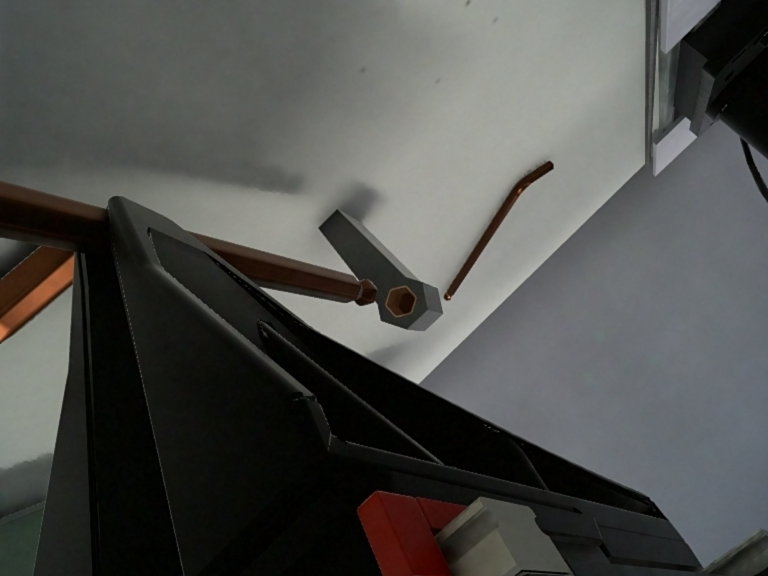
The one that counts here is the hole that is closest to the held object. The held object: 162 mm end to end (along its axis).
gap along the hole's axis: 25.1 mm
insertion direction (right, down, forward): [0.28, 0.09, 0.96]
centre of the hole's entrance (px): (400, 301)
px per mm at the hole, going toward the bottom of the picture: 2.8
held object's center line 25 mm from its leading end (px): (325, 283)
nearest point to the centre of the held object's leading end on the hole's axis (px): (380, 296)
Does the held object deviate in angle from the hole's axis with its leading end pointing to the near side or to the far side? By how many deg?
near side, 12.8°
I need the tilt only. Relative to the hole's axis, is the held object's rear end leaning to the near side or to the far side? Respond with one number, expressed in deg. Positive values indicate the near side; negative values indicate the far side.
-12.8
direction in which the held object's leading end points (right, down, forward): [0.48, 0.13, 0.87]
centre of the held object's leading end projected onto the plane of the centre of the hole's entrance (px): (391, 299)
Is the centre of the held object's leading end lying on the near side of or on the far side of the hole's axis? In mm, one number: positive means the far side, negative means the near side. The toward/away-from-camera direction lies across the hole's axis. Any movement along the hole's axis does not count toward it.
3.4
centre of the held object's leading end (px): (370, 294)
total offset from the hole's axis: 3.4 mm
